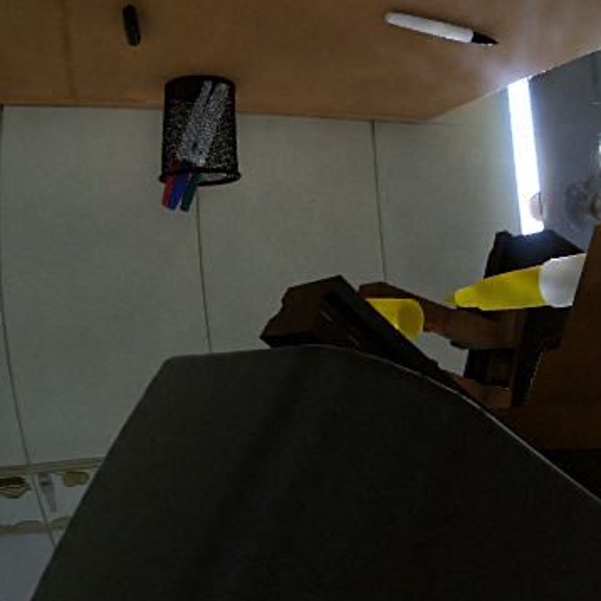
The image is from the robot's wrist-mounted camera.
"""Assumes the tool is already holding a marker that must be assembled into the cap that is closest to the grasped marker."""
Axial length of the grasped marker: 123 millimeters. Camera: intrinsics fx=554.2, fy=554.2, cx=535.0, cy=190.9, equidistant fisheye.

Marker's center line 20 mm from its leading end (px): (500, 292)
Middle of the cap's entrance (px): (410, 318)
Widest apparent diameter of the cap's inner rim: 35 px
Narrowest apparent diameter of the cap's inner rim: 24 px
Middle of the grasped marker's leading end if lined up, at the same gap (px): (469, 320)
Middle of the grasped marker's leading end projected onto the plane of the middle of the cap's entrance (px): (386, 300)
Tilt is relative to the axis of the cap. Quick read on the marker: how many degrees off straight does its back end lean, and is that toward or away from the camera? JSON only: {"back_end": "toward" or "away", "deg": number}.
{"back_end": "toward", "deg": 3}
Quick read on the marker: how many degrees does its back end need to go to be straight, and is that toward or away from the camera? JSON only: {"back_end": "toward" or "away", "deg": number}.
{"back_end": "away", "deg": 3}
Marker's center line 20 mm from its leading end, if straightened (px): (503, 299)
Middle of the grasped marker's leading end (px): (445, 300)
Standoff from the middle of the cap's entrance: 24.4 mm
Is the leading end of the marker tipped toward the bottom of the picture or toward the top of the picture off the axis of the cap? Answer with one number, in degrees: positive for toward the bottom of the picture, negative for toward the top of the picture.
+5
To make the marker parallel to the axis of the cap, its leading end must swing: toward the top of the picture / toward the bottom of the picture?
Up
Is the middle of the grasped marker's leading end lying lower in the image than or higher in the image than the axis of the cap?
Higher
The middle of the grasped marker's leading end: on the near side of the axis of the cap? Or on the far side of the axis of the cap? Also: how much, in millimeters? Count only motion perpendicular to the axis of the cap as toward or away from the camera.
11.3 mm to the near side
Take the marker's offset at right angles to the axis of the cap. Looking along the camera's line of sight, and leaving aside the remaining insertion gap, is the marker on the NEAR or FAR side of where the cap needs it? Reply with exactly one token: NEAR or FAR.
NEAR
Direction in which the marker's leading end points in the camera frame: [-0.83, 0.23, 0.52]
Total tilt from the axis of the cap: 7°
